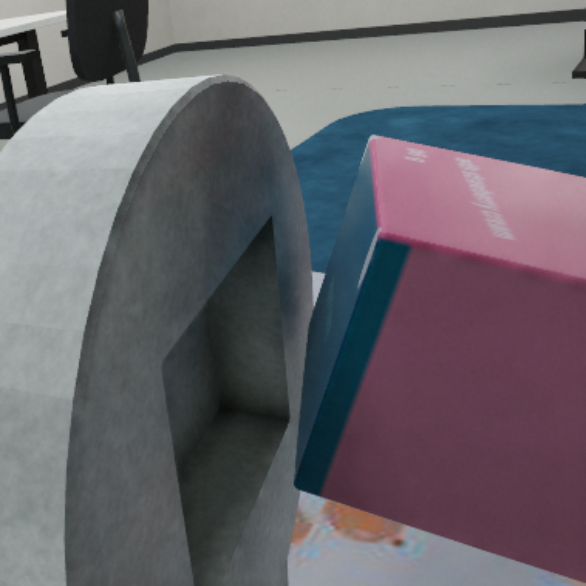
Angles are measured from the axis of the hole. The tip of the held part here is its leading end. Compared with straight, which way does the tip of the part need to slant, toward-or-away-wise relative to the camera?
Away from the camera
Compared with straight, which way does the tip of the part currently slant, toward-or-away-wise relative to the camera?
Toward the camera
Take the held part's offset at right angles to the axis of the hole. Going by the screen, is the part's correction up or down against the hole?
The correction is down on the screen.
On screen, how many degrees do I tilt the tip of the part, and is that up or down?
10°, down
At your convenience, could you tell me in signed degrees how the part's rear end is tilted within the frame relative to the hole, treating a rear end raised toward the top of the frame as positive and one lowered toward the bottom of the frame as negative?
-10°
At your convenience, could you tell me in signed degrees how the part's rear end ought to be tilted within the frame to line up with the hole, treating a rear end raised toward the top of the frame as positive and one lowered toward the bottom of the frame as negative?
+10°
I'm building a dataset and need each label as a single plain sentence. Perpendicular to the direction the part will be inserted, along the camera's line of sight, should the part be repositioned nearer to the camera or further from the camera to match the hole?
It should be repositioned nearer to the camera.
